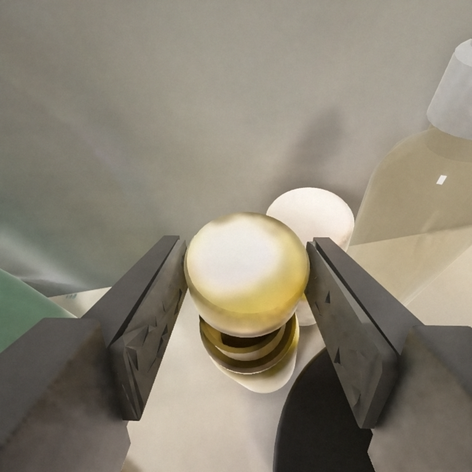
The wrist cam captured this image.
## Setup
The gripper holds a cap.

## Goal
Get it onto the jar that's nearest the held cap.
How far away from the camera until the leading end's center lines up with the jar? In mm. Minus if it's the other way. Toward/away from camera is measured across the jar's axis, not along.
-4
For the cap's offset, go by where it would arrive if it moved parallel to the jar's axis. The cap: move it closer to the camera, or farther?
Closer
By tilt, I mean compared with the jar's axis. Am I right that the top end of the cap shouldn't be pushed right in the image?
Yes
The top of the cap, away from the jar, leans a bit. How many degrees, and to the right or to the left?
9.6° to the right
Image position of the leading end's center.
[245, 282]
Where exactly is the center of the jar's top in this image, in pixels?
[241, 305]
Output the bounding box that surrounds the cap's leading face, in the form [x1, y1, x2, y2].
[190, 239, 300, 339]
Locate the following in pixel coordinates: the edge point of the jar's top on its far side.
[228, 269]
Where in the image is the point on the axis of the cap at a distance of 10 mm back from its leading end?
[246, 264]
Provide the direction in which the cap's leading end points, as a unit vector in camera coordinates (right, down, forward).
[0.00, 0.62, 0.79]
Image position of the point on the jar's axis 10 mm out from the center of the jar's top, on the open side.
[235, 292]
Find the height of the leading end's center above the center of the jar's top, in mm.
6
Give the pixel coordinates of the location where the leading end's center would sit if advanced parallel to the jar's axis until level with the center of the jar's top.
[247, 289]
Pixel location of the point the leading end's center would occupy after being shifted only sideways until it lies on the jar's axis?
[238, 298]
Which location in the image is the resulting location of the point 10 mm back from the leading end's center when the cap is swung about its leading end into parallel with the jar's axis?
[239, 265]
